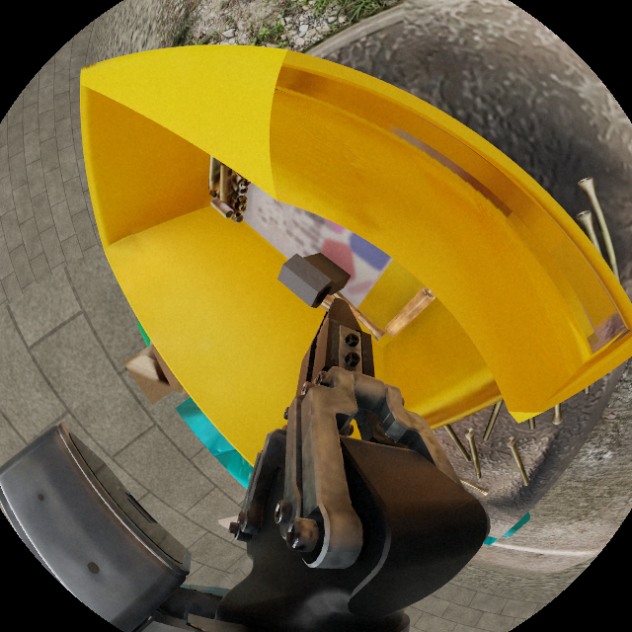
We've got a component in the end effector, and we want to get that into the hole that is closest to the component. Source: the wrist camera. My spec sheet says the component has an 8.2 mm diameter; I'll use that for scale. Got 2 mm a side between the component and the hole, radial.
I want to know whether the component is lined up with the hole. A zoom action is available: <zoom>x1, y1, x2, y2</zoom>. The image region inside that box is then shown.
<zoom>280, 270, 380, 370</zoom>
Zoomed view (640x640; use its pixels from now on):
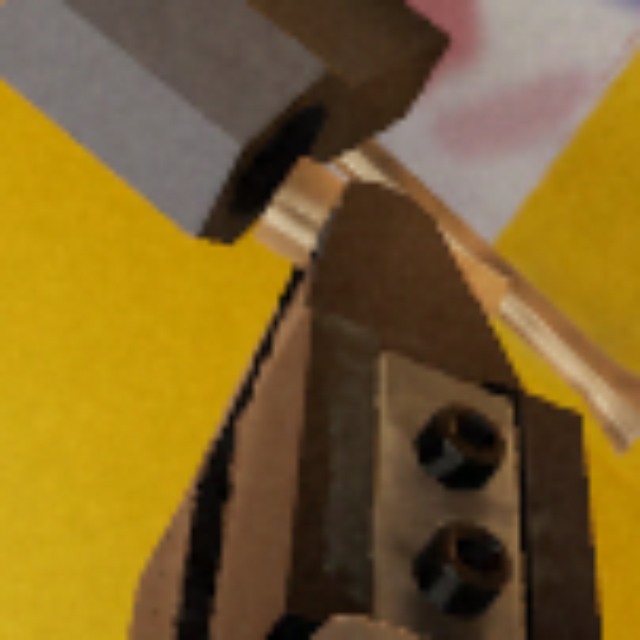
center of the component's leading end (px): (278, 196)
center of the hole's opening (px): (278, 161)
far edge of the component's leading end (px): (280, 199)
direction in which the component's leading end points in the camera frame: [-0.85, -0.53, 0.05]
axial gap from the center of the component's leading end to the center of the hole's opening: 1.0 mm
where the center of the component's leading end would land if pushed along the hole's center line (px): (269, 189)

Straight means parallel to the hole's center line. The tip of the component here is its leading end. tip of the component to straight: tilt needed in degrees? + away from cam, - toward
+12°

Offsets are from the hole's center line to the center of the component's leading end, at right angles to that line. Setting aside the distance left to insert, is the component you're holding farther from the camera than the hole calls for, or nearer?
Farther

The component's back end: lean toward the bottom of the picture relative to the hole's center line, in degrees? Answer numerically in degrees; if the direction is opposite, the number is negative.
-8

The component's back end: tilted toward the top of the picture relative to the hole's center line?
yes
